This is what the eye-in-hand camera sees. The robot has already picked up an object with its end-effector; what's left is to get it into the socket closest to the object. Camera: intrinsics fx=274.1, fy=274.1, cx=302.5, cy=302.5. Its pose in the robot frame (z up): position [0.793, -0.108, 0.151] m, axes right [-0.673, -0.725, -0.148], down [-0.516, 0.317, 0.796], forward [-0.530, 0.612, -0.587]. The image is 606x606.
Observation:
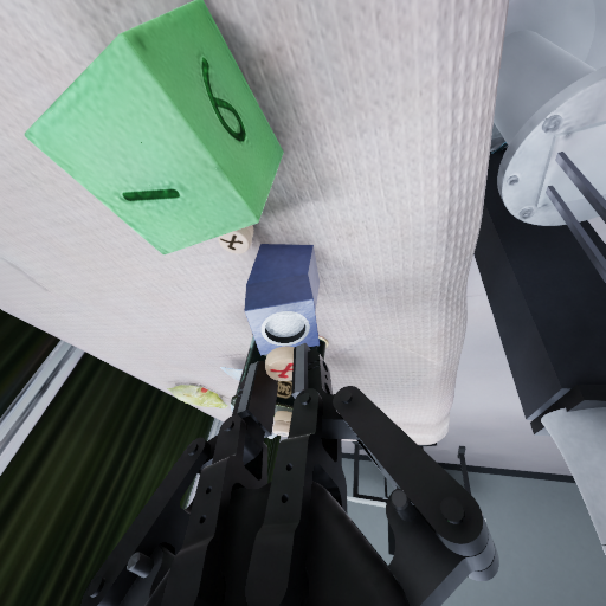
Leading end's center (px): (285, 357)
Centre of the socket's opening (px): (285, 329)
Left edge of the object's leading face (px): (266, 358)
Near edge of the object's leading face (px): (284, 345)
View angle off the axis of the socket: 45 degrees
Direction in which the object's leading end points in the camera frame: [-0.11, -0.68, 0.73]
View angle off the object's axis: 54 degrees
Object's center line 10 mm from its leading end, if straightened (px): (286, 370)
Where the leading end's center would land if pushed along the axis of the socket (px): (283, 326)
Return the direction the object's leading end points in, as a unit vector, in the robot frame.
[0.04, 0.31, -0.95]
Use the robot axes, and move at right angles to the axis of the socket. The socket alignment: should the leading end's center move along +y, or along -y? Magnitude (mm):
1 mm +y
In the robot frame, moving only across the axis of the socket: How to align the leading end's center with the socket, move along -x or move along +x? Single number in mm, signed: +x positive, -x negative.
-4
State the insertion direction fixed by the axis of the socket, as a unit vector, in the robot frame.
[0.00, 0.34, -0.94]
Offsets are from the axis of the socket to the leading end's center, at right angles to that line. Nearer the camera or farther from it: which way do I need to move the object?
Farther from it.
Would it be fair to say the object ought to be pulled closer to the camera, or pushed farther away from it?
pushed
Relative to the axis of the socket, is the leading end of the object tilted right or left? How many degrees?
0 degrees
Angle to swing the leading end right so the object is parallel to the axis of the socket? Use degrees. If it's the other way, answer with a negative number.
0
